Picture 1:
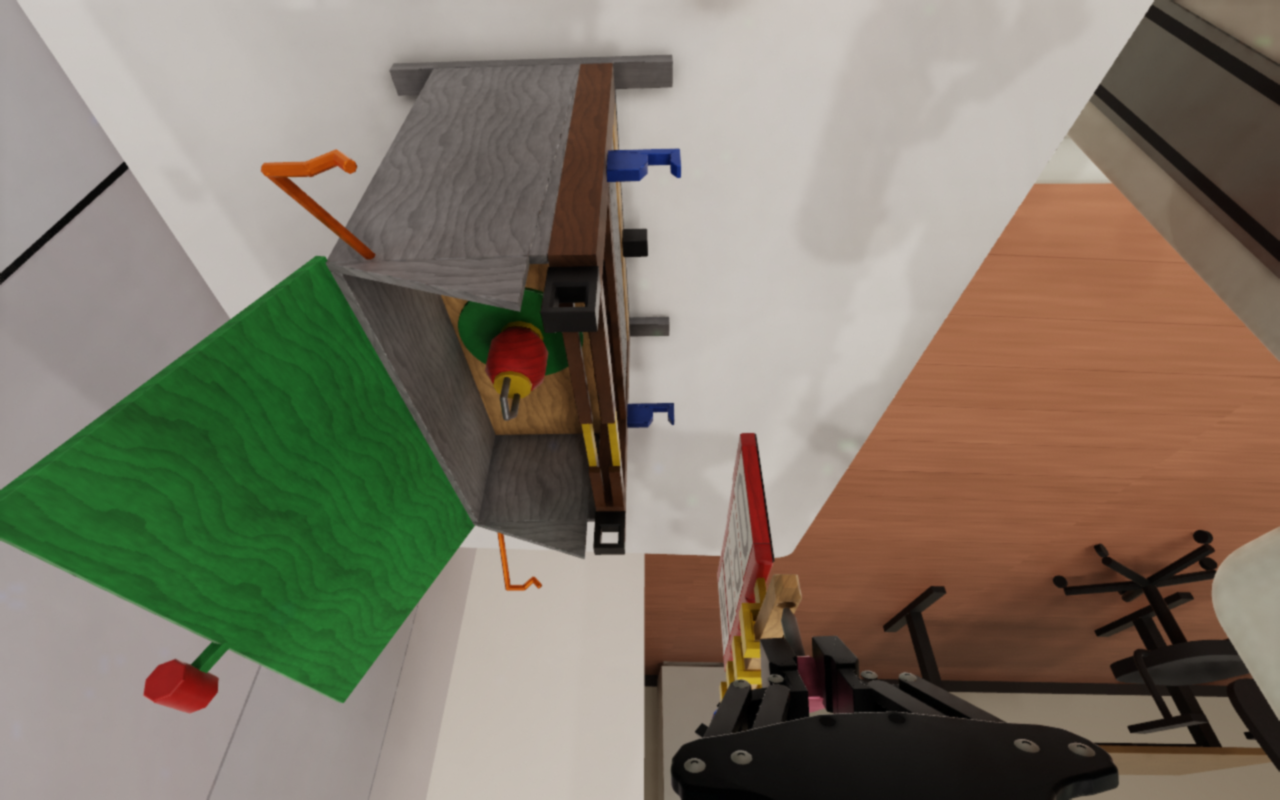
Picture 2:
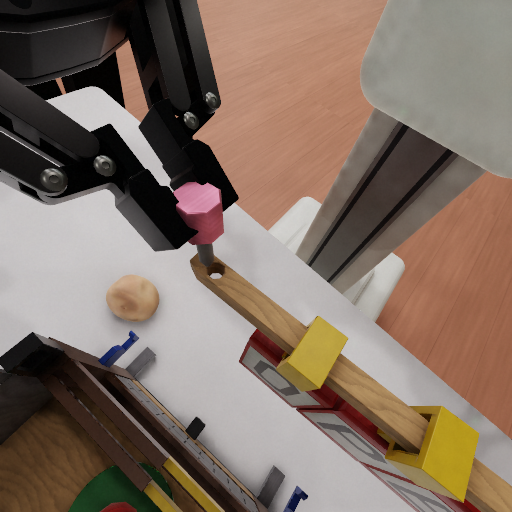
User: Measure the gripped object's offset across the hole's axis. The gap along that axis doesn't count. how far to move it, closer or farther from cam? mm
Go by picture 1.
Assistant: farther, 3.2 mm
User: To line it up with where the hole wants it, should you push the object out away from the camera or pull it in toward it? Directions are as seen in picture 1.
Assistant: Push out
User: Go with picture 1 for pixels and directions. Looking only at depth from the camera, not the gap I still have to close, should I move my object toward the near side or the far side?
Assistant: Toward the far side.
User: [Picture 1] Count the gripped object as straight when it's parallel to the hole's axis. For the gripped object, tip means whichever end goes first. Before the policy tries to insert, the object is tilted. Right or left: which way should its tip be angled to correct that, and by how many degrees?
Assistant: Right, 4.0 degrees
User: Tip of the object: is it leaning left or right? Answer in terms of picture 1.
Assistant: Left.
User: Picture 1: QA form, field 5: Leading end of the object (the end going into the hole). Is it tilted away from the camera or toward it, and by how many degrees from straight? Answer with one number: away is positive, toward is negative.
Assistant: 7.6°
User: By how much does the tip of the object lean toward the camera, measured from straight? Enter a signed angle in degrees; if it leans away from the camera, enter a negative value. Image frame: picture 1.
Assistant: -7.6°
